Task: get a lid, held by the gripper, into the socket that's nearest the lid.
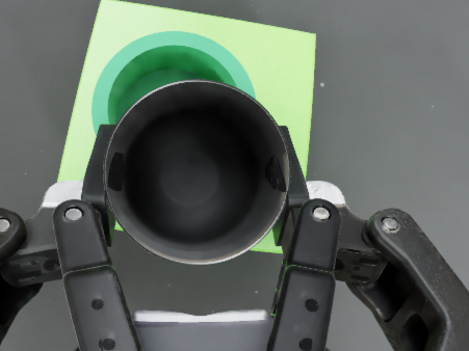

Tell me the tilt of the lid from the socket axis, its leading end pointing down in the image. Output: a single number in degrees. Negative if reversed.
-3

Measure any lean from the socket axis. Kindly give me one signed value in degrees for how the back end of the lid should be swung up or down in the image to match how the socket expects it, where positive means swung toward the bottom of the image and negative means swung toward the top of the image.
-3°

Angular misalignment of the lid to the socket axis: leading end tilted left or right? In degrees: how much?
Right, 1°

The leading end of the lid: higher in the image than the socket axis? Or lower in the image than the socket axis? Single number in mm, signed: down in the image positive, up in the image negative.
29.7

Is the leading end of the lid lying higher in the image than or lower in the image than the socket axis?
Lower

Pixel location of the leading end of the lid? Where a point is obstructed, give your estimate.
[189, 177]

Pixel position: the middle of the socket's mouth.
[174, 107]

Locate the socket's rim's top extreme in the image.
[175, 45]

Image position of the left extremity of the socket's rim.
[107, 106]

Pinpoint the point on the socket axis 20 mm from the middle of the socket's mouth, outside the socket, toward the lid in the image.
[176, 94]

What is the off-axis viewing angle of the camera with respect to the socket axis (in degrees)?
15°

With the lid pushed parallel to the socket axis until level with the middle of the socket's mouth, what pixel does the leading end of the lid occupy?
[188, 177]

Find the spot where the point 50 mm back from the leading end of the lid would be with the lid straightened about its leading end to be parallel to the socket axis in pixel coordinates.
[199, 161]
